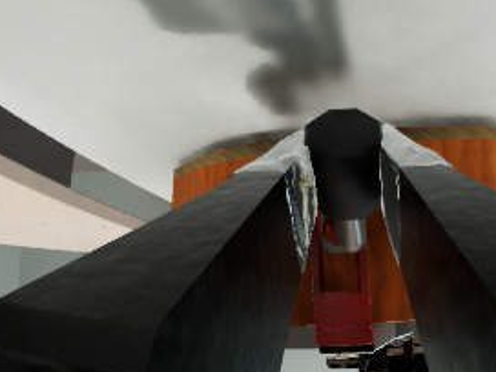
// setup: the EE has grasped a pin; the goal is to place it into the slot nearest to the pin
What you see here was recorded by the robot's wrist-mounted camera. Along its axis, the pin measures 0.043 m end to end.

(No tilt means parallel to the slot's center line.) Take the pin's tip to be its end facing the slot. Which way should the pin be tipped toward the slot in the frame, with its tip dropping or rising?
rising
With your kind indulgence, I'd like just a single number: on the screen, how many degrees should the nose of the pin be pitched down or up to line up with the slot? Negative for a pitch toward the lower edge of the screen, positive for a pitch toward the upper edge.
+28°
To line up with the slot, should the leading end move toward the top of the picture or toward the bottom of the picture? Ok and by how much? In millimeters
0.9 mm down
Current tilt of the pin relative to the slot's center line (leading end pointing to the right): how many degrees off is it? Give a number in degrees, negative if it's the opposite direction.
-5
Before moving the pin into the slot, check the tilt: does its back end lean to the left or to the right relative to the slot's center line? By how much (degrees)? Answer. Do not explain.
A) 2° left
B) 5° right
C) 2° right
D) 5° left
B
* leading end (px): (352,245)
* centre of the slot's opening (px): (338,250)
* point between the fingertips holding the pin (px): (345,138)
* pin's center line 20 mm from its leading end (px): (348,199)
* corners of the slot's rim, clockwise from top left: (319,210), (353,207), (359,291), (323,293)
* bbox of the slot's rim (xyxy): [319, 207, 359, 293]
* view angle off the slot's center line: 13°
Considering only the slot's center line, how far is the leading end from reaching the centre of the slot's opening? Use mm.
Hard to tell when looking along the axis: probably 0 to 8 mm. A look from the side would help.
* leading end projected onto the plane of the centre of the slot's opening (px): (354,246)
